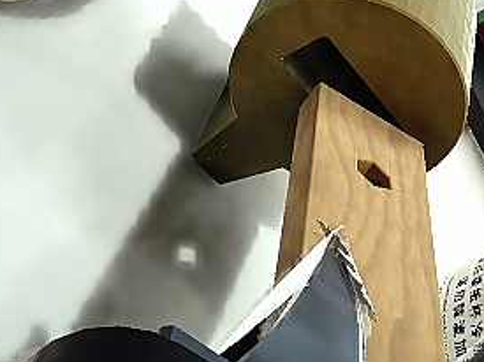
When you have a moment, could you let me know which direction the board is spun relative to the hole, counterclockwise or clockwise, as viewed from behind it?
Counterclockwise

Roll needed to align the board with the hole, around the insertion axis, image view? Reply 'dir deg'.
cw 20

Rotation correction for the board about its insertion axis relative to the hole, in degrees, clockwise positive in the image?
+20

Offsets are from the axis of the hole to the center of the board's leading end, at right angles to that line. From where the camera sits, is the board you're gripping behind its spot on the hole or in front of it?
Behind

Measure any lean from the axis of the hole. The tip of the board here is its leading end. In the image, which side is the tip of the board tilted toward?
Left

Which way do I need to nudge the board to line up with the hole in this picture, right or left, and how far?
Left, 4.4 mm

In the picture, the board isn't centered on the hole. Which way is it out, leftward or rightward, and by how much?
Rightward, 4.4 mm

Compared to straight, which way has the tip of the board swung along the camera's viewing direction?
Away from the camera

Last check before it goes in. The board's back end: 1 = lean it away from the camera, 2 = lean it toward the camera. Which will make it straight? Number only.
1
